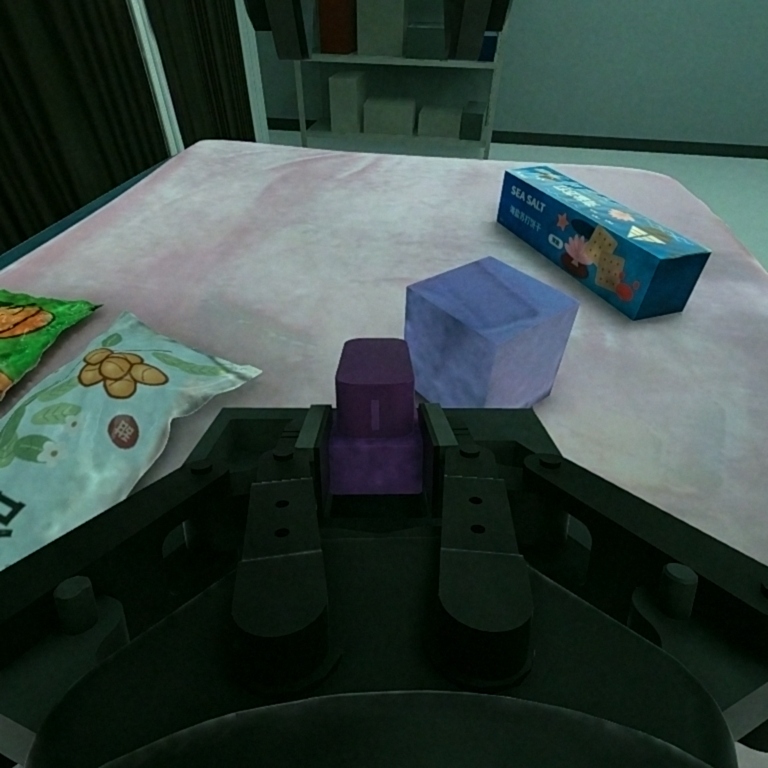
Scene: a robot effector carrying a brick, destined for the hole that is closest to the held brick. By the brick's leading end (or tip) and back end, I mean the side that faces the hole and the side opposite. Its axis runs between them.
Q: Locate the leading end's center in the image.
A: (376, 448)

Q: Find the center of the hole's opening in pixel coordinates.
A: (375, 459)

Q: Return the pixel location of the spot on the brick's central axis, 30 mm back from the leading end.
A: (375, 375)

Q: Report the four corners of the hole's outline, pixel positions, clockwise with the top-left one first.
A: (339, 418), (415, 419), (427, 517), (320, 517)

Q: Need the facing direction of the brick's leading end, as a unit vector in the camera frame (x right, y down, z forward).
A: [0.01, 0.94, 0.34]

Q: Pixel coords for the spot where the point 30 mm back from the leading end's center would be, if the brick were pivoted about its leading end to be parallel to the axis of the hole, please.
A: (376, 376)

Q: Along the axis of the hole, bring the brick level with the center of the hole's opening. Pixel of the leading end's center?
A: (376, 457)

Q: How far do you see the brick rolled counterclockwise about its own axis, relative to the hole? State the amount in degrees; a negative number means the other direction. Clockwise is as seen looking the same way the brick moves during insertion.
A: 1

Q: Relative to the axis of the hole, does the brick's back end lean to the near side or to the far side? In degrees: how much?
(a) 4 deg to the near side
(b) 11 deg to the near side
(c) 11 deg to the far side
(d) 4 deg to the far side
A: d

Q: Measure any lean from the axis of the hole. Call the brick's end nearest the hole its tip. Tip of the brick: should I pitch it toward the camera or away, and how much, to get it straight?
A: Away, 4°

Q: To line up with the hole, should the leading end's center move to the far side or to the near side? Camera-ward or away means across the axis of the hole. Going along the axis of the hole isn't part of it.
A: near side

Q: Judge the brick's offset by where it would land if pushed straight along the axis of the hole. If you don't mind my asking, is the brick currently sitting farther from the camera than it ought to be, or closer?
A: farther
